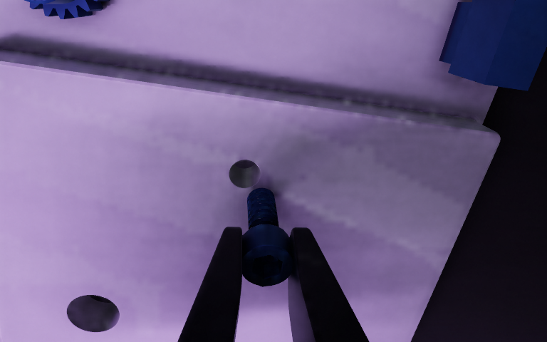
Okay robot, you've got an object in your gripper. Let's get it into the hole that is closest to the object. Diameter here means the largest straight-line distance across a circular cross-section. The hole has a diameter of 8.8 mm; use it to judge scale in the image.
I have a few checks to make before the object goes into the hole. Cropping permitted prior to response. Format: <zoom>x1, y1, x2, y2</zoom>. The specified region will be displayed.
<zoom>190, 140, 350, 300</zoom>
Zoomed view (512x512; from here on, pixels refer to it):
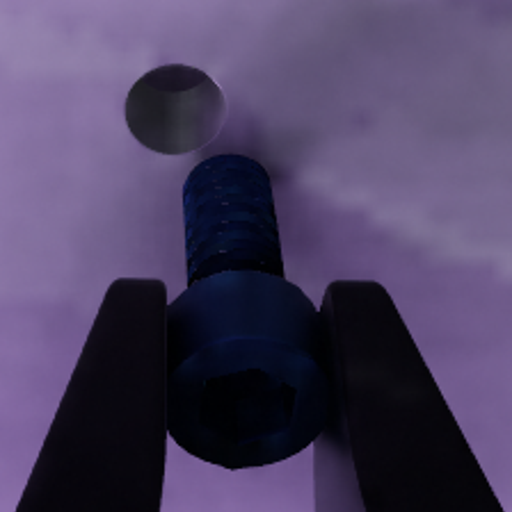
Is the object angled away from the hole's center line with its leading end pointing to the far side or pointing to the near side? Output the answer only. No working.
Near side
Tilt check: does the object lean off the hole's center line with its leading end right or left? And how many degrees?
Right, 1.0°
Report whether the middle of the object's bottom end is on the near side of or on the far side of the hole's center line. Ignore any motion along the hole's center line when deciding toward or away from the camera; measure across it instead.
Far side
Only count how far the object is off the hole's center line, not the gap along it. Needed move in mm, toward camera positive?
7.6 mm
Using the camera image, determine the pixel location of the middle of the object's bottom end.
(226, 187)
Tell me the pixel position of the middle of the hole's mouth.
(175, 111)
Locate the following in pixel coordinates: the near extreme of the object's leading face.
(224, 149)
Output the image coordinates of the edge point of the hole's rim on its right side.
(225, 107)
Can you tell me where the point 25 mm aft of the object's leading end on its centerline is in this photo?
(241, 373)
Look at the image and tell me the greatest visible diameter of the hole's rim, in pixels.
99 px
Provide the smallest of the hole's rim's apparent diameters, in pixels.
88 px
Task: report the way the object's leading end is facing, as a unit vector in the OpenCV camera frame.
[-0.08, -0.49, 0.87]
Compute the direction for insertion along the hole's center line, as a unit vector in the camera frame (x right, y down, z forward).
[-0.09, -0.42, 0.90]
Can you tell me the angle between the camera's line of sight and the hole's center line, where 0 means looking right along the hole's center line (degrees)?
25.4°
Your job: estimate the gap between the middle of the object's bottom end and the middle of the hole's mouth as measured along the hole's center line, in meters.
0.0016 m
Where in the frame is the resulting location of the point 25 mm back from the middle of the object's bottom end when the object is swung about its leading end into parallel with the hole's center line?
(246, 353)
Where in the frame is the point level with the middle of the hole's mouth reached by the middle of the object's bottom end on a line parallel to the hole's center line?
(225, 179)
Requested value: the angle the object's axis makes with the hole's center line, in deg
4.4°
